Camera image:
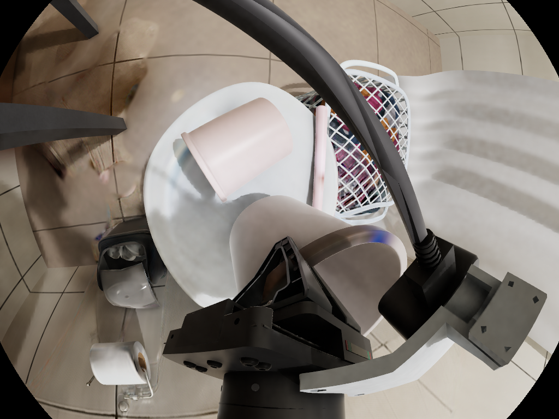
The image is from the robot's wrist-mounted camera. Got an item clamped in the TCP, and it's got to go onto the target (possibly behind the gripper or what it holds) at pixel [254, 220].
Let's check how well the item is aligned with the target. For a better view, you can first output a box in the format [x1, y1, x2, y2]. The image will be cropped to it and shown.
[140, 120, 370, 350]
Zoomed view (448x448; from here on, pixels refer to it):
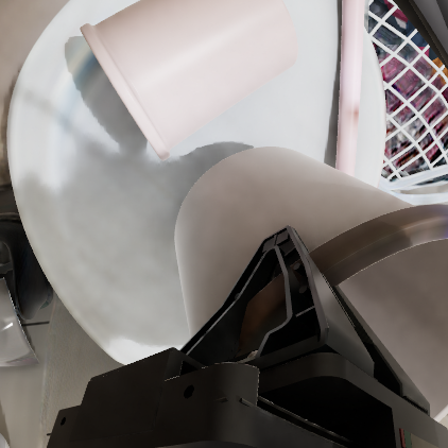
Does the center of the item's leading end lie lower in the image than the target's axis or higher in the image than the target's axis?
lower
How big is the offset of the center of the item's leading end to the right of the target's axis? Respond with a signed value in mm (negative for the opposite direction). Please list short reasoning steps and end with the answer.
Leading end at (260,229), target at (223,195)
Gap along the axis ≈ 62.5 mm
Pushed straight on, it lands at (235,198)
Its miss has a component of 12.2 px to the right
Scale that way ≈ 1.07 px/mm
Offset = 12.2 / 1.07 = 11.4 mm
Final answer: +11.4
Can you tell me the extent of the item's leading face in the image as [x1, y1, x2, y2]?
[174, 145, 335, 299]
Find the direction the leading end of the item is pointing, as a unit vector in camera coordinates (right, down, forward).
[-0.37, -0.35, 0.86]
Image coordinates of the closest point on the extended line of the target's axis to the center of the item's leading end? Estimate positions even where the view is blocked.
(246,226)
